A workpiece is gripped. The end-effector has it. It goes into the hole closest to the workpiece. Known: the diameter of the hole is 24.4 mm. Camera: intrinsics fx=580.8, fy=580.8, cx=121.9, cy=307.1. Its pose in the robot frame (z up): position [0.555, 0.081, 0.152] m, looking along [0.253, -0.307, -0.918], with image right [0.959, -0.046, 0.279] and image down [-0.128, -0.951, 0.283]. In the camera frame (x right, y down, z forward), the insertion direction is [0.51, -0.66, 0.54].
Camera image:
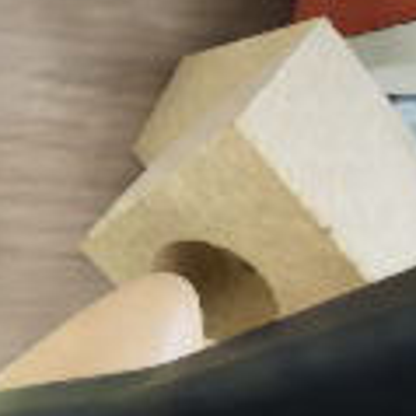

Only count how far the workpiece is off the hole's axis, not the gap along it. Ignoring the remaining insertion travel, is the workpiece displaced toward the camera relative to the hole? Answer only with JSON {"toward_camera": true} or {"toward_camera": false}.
{"toward_camera": true}
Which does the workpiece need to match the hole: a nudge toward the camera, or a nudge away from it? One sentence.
It needs a nudge away from the camera.
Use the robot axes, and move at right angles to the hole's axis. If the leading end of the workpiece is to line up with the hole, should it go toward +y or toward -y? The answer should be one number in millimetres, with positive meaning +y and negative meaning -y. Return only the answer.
-11.9
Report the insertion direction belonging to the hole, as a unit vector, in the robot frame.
[0.72, 0.44, -0.54]
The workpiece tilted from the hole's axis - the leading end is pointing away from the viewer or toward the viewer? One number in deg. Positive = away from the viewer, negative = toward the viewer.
-9
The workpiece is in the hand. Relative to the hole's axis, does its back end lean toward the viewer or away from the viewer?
away
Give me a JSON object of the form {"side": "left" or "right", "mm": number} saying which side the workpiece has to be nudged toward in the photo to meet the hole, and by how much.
{"side": "right", "mm": 5.7}
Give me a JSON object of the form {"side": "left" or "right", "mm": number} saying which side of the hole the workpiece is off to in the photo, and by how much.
{"side": "left", "mm": 5.7}
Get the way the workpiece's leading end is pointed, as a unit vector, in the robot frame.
[0.67, 0.58, -0.46]
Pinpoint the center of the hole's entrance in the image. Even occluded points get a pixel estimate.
(212, 296)
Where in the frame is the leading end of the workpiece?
(179, 280)
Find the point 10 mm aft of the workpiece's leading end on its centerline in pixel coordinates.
(147, 333)
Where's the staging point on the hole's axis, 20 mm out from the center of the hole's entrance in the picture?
(157, 379)
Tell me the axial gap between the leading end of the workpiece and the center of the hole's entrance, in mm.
11.1
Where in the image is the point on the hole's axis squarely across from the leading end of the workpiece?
(183, 339)
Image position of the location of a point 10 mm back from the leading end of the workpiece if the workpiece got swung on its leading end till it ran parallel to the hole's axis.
(146, 326)
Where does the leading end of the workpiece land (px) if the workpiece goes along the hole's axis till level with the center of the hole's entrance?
(211, 236)
